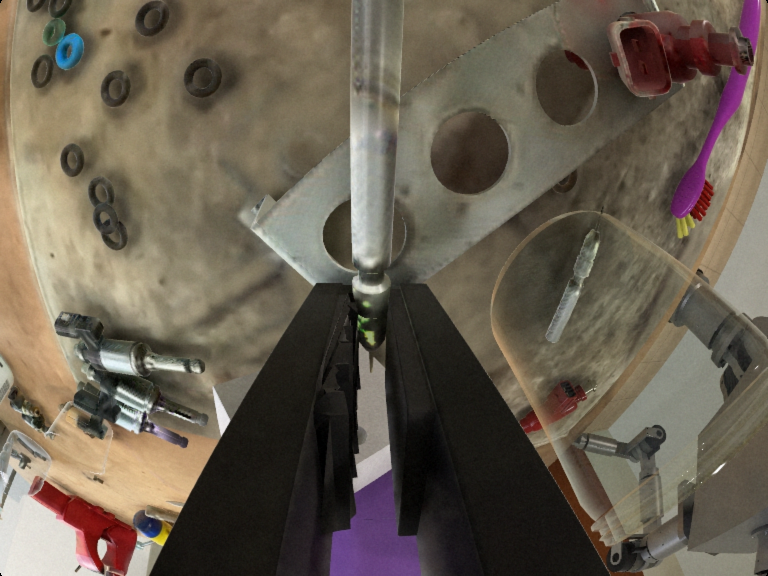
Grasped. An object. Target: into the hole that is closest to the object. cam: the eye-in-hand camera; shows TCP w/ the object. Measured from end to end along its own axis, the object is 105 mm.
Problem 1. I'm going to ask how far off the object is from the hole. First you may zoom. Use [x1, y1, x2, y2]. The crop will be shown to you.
[280, 240, 520, 480]
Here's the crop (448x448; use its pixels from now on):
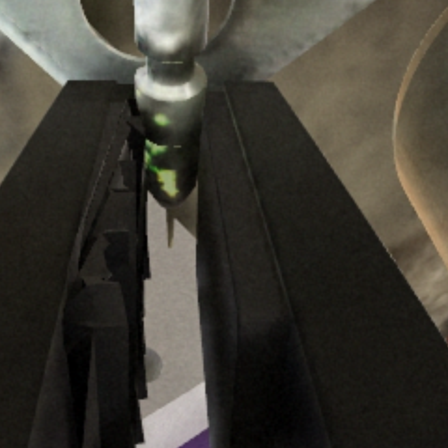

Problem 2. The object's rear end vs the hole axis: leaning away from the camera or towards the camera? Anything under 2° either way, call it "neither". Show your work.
If it were straight, the object would be seen about 46° from end-on
It's seen about 35° from end-on
Its rear end leans 46 - 35 = 11° towards the camera, so its leading end points away from the camera
Answer: Towards

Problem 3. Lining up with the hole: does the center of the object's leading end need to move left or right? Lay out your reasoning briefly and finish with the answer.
Leading end at (170, 249), hole at (141, 363)
Gap along the axis ≈ 31.6 mm
Pushed straight in, it lands at (129, 361)
Its miss has a component of 11.8 px left
Scale that way ≈ 5.45 px/mm
Offset = 11.8 / 5.45 = 2.2 mm
Answer: Right

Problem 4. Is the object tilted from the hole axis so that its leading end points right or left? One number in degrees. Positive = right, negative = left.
11
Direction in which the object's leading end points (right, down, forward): [-0.03, 0.76, 0.64]
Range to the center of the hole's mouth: 11.7 cm
